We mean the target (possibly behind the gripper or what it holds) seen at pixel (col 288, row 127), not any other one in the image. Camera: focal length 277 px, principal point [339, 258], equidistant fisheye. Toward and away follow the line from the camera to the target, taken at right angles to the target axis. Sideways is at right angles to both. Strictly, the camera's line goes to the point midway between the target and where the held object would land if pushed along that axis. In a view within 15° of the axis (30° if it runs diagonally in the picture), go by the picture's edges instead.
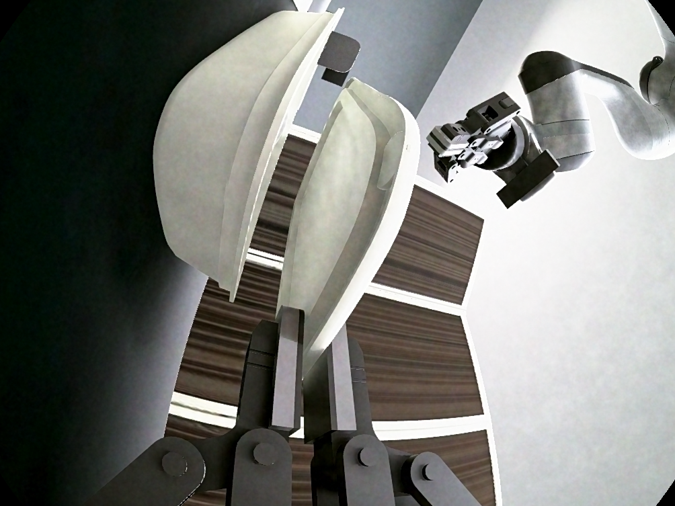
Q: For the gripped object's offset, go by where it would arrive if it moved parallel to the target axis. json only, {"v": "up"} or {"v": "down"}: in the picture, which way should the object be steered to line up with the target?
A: {"v": "up"}

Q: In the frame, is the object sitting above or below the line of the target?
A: Below
